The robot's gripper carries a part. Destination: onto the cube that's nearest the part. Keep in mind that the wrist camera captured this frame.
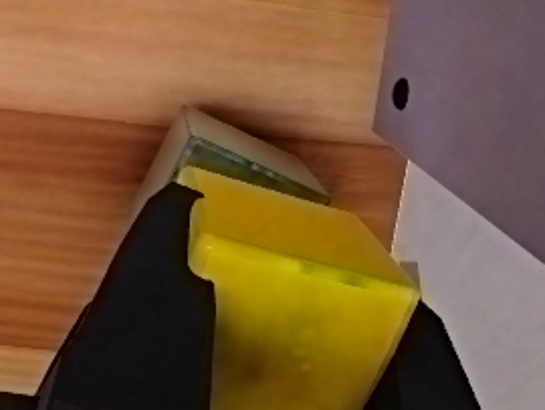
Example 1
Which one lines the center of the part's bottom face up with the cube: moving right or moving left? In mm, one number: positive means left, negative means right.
-0.3
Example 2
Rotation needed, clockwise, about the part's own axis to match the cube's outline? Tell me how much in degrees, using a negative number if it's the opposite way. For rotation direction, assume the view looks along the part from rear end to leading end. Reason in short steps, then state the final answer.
Across its leading end, its midline runs from (152,248) to (325,293)
Matched to the cube, that would run from (156,238) to (320,303)
So it's rolled about 8° counterclockwise
=> +8
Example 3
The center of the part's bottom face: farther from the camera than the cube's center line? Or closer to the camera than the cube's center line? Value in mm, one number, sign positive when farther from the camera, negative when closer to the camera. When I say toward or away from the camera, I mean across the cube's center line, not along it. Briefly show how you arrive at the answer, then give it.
Leading end at (241,273), cube at (230,236)
Gap along the axis ≈ 24.1 mm
Pushed straight on, it lands at (222,219)
Its miss has a component of 19.2 px closer to the camera
Scale that way ≈ 4.95 px/mm
Offset = 19.2 / 4.95 = 3.9 mm
=> -3.9
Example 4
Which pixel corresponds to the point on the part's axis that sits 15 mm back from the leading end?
(257,318)
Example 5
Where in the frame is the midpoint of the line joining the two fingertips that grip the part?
(260,292)
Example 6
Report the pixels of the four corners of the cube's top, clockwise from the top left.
(192,134), (336,199), (264,327), (123,271)
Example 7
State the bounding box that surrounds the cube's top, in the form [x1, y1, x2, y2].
[123, 134, 336, 327]
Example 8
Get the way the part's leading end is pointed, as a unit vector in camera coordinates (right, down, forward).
[-0.13, -0.15, 0.98]
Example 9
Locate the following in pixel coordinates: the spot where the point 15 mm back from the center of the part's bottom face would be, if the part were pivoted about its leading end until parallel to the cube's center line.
(257,318)
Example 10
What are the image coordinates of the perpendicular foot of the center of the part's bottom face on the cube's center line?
(250,293)
